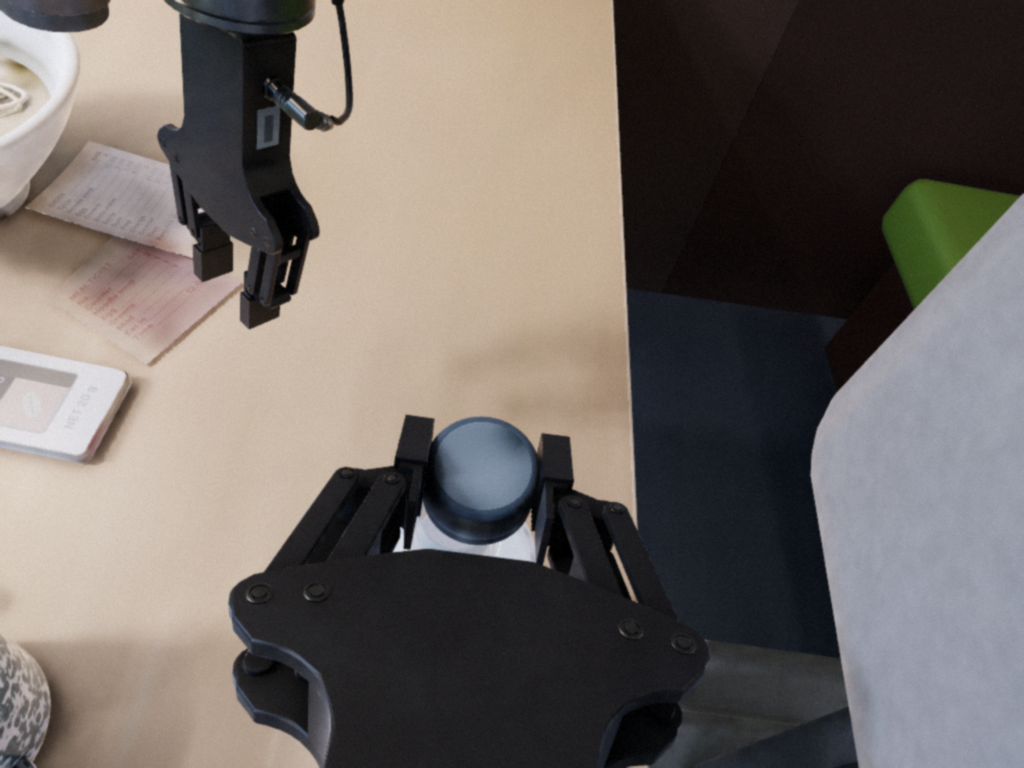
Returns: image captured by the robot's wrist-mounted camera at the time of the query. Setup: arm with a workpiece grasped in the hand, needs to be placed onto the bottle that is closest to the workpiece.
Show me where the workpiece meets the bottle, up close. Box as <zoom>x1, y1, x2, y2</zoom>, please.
<zoom>350, 390, 630, 670</zoom>
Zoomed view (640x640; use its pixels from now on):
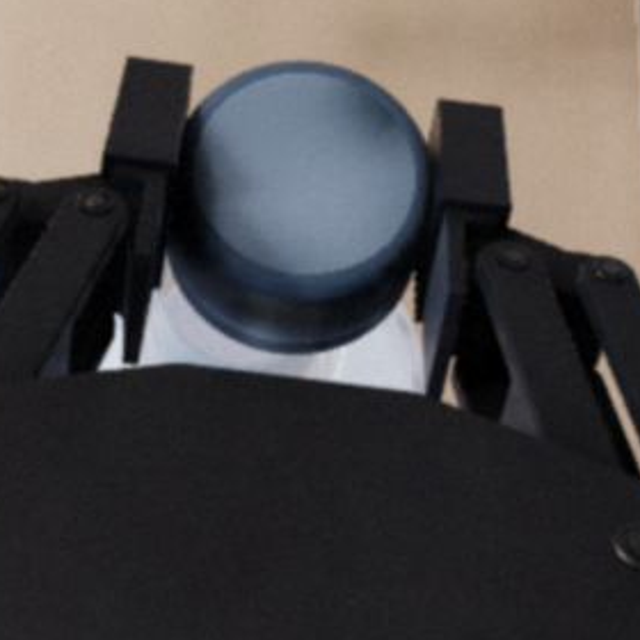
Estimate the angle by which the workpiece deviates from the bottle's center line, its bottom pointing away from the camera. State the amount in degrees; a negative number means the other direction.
2
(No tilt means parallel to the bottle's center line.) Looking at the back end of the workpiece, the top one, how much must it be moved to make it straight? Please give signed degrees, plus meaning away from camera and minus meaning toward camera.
+2°
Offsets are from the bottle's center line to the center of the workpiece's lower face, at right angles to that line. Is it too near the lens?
Yes
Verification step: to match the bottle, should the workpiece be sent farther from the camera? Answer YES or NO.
YES
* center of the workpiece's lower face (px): x=292, y=235
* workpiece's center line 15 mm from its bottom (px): x=303, y=180
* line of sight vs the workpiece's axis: 25°
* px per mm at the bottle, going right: 7.2
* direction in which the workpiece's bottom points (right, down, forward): [-0.12, 0.54, 0.83]
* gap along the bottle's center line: 30.7 mm
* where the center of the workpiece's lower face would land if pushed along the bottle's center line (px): x=266, y=334
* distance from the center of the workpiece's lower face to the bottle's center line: 7.6 mm
